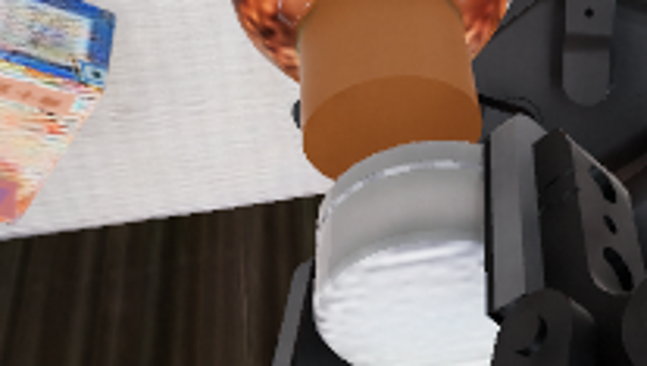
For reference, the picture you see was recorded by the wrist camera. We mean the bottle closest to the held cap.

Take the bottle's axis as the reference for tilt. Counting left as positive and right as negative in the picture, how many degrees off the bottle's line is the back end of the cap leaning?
5.7°

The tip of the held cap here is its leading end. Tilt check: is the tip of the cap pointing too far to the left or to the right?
right

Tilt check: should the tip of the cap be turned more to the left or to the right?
left

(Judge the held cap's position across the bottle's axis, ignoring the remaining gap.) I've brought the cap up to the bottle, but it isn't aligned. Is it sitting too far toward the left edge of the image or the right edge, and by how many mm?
The right edge, 5.4 mm

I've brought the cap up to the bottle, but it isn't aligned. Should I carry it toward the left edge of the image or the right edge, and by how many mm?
The left edge, 5.4 mm

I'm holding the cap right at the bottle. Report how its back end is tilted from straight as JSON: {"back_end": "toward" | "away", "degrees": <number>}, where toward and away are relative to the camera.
{"back_end": "toward", "degrees": 7.3}

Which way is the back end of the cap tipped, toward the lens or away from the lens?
Toward the lens

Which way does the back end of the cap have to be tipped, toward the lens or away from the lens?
Away from the lens
